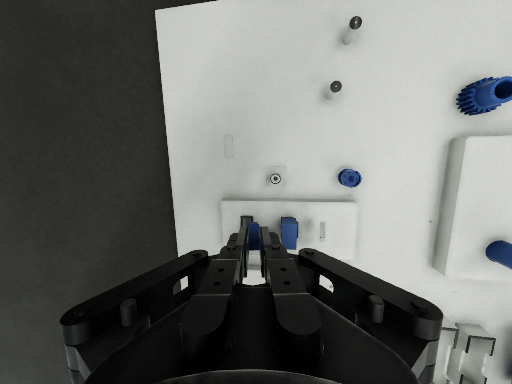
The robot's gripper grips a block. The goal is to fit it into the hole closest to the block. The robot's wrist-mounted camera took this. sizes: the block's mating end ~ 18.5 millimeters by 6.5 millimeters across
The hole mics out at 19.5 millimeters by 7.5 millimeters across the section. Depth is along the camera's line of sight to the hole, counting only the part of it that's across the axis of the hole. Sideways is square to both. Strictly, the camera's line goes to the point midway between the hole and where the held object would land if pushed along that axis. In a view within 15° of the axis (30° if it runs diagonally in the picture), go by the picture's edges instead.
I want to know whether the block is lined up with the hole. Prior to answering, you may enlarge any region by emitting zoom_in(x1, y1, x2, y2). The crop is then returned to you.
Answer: zoom_in(210, 180, 310, 280)
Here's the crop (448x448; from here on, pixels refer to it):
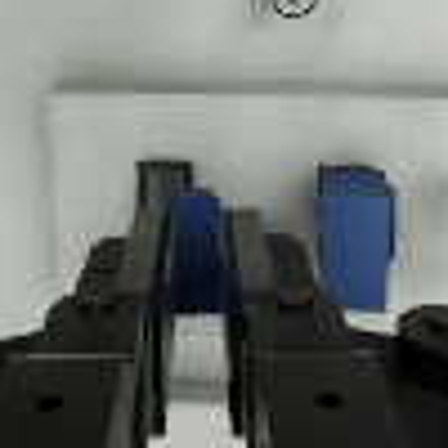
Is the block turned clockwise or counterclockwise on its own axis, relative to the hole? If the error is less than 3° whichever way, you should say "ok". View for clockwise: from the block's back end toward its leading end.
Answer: ok
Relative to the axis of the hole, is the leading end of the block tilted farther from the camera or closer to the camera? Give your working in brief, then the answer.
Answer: Leading end at x=198, y=233
20 mm back along its center line: x=195, y=273
If it were straight, that would be at x=179, y=275
The difference has a component of 8.9 px closer to the camera
At about 5.27 px/mm, that's 8.9 / 5.27 = 1.7 mm
Its back end leans asin(1.7 / 20) = 5° that way, so its leading end points farther from the camera
So: farther
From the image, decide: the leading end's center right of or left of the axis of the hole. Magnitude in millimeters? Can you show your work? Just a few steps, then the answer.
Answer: Leading end at x=198, y=233, hole at x=166, y=217
Gap along the axis ≈ 1.3 mm
Pushed straight in, it lands at x=199, y=231
Its miss has a component of 35.8 px right
Scale that way ≈ 5.02 px/mm
Offset = 35.8 / 5.02 = 7.1 mm
So: right, 7.1 mm
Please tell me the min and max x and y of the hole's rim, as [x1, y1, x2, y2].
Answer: [146, 169, 185, 263]
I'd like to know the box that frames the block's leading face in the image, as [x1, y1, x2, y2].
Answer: [181, 188, 214, 277]
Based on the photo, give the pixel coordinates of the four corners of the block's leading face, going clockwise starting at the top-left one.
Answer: x=181, y=188, x=214, y=188, x=214, y=277, x=182, y=277
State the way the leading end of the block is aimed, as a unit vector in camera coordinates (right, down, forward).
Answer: [0.01, -0.15, 0.99]
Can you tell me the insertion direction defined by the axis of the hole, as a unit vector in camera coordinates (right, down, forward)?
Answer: [0.15, -0.17, 0.97]
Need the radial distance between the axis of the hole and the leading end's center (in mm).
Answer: 7.1 mm
